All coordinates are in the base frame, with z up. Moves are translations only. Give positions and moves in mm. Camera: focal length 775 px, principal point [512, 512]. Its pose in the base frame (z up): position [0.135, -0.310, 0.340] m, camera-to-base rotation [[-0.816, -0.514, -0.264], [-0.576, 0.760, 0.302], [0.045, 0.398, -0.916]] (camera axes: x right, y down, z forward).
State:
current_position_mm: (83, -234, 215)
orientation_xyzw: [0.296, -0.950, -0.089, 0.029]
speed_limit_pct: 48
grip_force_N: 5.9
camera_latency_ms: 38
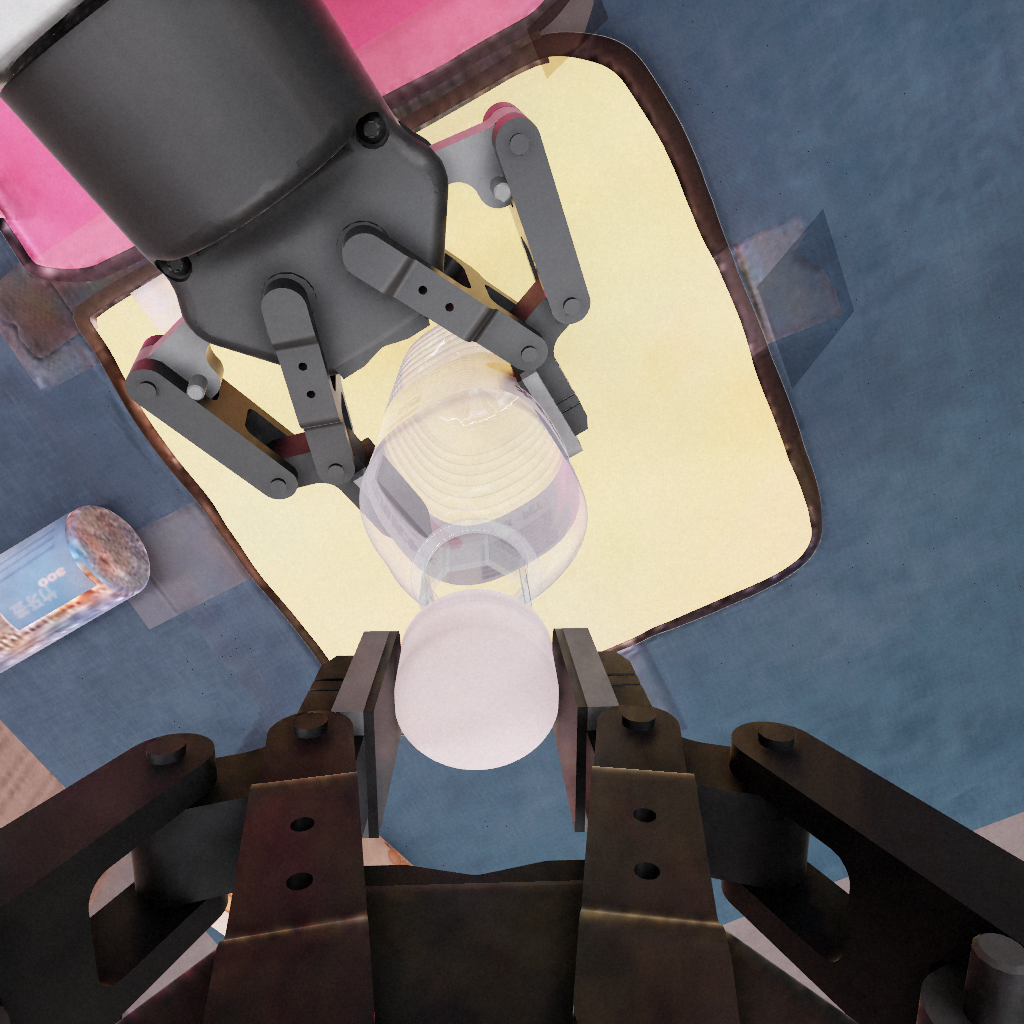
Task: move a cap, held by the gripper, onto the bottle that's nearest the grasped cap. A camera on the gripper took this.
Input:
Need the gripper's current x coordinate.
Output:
83

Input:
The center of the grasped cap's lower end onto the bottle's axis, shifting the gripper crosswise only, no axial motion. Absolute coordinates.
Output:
(84, -235, 215)
